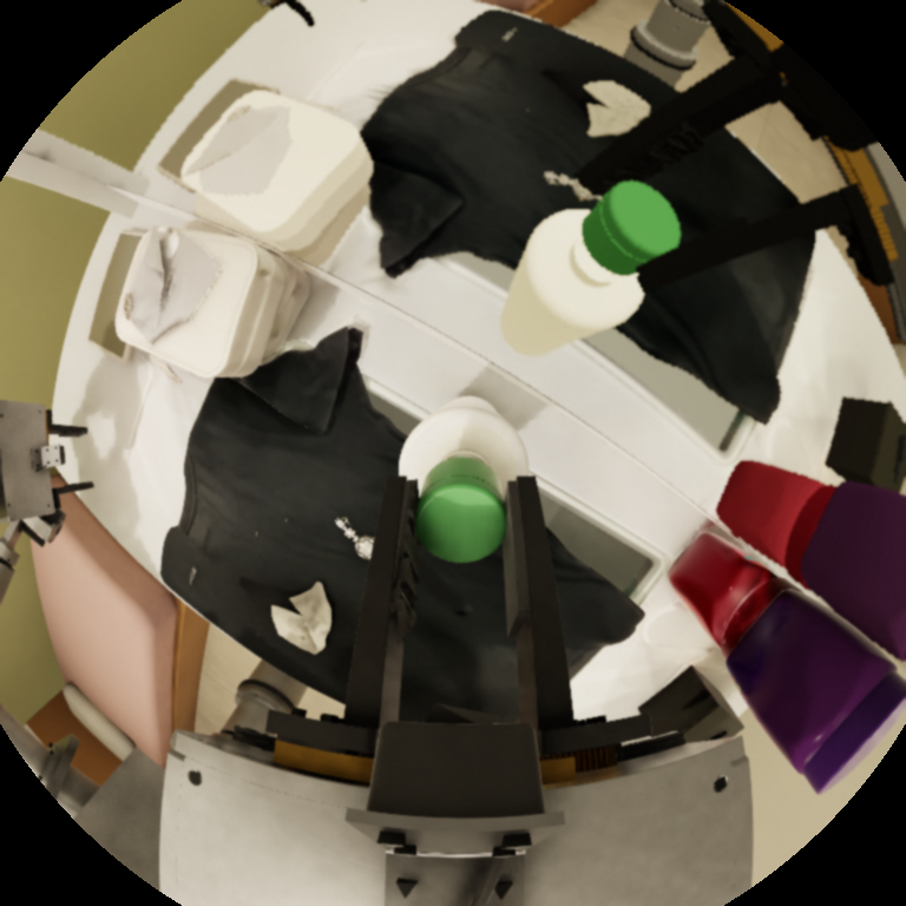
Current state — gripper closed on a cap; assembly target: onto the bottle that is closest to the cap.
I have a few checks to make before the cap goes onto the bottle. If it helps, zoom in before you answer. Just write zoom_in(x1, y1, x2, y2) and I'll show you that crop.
zoom_in(400, 400, 550, 550)
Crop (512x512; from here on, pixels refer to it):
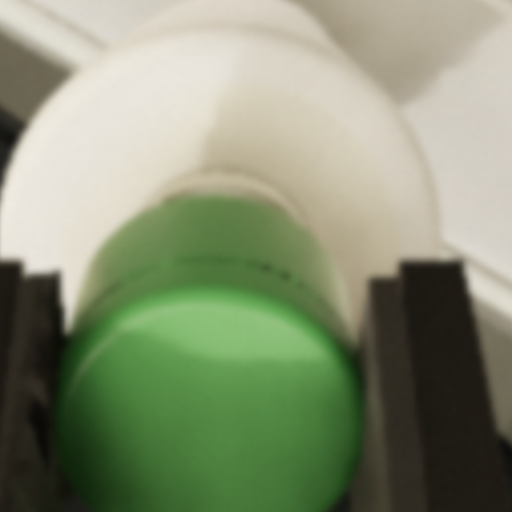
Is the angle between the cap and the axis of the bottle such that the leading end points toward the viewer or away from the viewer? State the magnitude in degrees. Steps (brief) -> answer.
Leading end at (212, 320)
20 mm back along its center line: (210, 408)
If it were straight, that would be at (208, 377)
The difference has a component of 32.0 px away from the viewer
At about 9.13 px/mm, that's 32.0 / 9.13 = 3.5 mm
Its tail end leans asin(3.5 / 20) = 10° that way, so its leading end points toward the viewer
Answer: 10° toward
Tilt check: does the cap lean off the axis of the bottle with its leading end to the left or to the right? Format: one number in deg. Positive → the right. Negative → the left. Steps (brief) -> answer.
Leading end at (212, 320)
20 mm back along its center line: (210, 408)
If it were straight, that would be at (208, 377)
The difference has a component of 3.9 px to the right
At about 9.78 px/mm, that's 3.9 / 9.78 = 0.4 mm
Its tail end leans asin(0.4 / 20) = 1° that way, so its leading end points to the left
Answer: -1
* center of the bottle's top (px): (218, 280)
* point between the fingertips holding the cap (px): (209, 353)
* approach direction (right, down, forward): [0.04, -0.18, 0.98]
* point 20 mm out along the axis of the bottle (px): (215, 324)
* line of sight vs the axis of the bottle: 15°
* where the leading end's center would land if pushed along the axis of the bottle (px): (215, 278)
